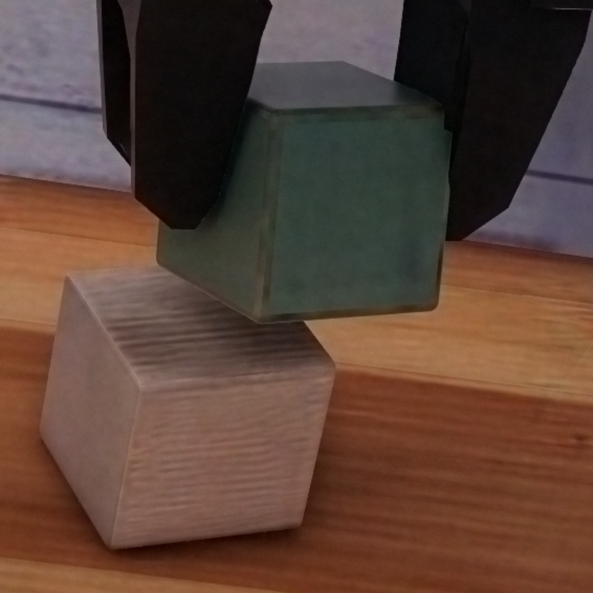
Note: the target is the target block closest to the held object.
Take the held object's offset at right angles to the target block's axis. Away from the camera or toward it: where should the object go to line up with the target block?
Away from it

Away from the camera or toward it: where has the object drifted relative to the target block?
Toward it

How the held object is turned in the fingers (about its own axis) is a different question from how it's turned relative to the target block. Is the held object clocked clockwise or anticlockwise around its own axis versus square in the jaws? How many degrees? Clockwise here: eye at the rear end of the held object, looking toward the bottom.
Anticlockwise, 12 degrees

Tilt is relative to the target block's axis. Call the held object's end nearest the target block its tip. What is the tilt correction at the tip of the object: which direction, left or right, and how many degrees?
Left, 6°

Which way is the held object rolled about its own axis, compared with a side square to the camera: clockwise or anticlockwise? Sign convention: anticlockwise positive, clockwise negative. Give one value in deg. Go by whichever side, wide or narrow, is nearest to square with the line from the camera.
+32

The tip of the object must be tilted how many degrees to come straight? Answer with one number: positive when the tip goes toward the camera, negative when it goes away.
-15°

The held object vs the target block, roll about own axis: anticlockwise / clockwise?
Anticlockwise
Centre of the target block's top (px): [200, 315]
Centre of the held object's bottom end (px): [294, 289]
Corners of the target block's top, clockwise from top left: [63, 268], [255, 252], [341, 364], [139, 383]
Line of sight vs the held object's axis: 75 degrees
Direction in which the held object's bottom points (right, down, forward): [-0.08, 0.96, 0.26]
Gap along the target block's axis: 9.4 mm
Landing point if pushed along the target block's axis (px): [282, 346]
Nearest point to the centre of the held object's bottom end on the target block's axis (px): [211, 258]
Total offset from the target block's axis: 12.7 mm
